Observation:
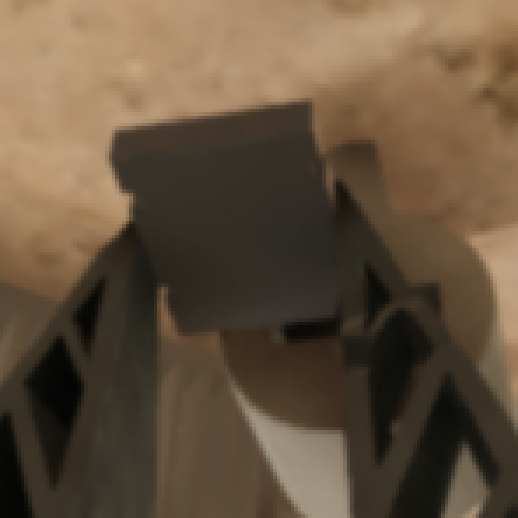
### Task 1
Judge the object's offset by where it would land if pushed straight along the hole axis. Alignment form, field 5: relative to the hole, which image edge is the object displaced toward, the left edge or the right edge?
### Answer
Left edge

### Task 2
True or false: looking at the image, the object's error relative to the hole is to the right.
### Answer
False

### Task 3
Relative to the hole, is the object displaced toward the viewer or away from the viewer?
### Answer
Toward the viewer

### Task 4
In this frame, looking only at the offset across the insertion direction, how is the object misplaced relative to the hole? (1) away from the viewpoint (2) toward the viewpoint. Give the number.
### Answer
2

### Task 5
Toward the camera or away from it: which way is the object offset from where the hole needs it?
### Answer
Toward

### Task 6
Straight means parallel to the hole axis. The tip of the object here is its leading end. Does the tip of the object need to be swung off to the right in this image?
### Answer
Yes.

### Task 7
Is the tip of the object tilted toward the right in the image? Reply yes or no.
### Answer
no

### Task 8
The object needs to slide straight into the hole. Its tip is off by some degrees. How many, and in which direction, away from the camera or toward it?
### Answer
4.6 degrees, toward the camera.
